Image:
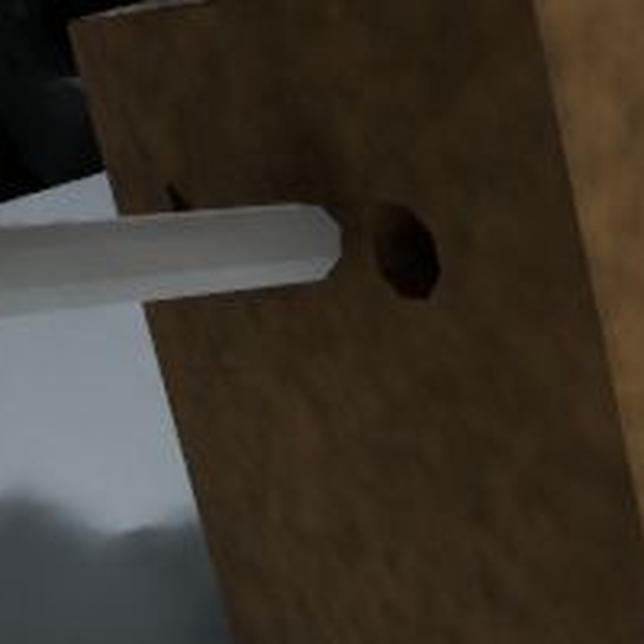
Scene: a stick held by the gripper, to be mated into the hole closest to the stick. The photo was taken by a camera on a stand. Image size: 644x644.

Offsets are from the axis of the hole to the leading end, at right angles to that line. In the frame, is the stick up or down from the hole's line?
It's up from the line in the frame.

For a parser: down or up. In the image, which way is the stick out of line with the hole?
up

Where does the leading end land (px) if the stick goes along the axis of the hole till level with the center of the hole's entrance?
(327, 235)

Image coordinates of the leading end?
(308, 243)

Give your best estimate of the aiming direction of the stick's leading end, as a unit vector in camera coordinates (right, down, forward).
[0.63, 0.04, 0.77]

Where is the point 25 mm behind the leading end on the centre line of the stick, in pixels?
(67, 262)

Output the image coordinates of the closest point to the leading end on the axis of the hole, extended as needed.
(384, 261)

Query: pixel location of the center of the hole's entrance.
(403, 252)

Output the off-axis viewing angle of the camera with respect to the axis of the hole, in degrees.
57°

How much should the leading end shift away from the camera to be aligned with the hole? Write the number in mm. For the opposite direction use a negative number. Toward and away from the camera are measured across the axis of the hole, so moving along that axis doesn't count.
-9.6

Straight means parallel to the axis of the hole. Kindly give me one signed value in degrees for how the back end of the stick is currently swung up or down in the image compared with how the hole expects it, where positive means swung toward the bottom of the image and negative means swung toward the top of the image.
-11°

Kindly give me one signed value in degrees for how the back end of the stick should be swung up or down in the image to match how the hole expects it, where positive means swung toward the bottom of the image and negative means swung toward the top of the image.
+11°

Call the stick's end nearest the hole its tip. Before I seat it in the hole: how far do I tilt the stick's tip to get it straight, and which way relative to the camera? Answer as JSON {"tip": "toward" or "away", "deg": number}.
{"tip": "toward", "deg": 23}

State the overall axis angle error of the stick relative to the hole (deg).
25°
